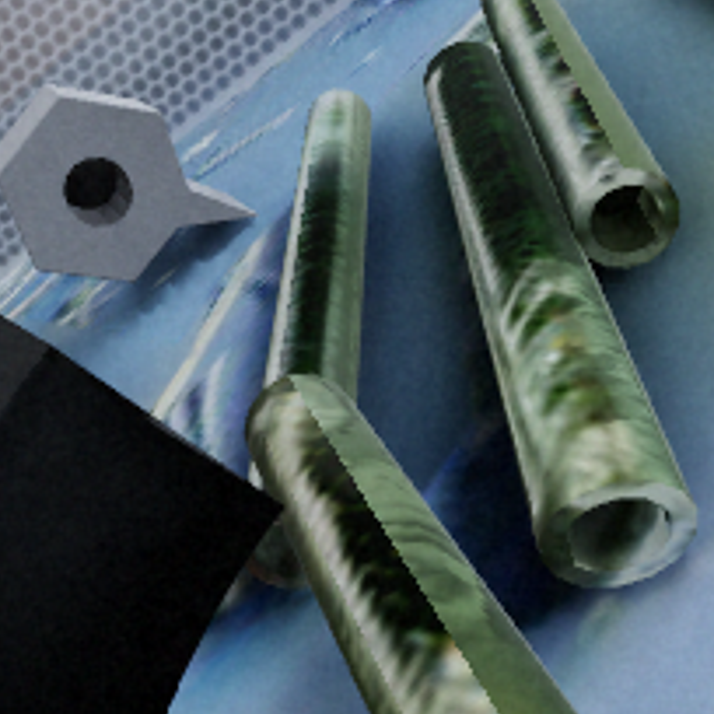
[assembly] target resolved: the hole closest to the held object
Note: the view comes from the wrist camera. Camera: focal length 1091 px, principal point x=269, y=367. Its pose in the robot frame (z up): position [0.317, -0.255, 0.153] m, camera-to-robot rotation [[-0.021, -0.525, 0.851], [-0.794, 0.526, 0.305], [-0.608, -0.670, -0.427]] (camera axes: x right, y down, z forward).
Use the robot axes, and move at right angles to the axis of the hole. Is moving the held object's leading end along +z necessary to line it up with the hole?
yes

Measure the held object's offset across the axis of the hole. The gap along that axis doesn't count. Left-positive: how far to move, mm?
8.7 mm

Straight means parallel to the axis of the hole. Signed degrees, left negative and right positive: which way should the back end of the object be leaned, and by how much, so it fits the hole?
+4°

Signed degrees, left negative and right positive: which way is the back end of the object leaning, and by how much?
-4°

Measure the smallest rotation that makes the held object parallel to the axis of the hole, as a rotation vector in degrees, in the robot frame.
[0, 0, 5]

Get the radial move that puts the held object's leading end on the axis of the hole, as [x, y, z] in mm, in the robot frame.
[0.2, -0.5, 14.4]

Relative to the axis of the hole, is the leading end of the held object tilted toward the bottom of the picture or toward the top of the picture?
up

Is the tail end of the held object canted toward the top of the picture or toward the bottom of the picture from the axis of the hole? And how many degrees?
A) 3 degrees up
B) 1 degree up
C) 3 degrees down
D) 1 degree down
C

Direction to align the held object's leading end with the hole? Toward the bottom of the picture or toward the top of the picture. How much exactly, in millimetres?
up, 11.5 mm

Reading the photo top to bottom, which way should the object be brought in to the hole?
Toward the top

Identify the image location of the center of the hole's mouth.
x=98, y=192

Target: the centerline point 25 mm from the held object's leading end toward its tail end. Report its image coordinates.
x=333, y=482

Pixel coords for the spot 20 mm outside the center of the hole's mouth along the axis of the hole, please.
x=106, y=201

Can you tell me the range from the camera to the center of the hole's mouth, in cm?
44.4 cm

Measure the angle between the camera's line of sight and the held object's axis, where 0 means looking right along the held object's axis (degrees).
29 degrees

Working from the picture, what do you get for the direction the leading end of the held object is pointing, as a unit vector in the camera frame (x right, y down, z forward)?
[-0.22, -0.37, 0.90]

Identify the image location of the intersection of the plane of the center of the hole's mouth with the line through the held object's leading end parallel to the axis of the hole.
x=121, y=219
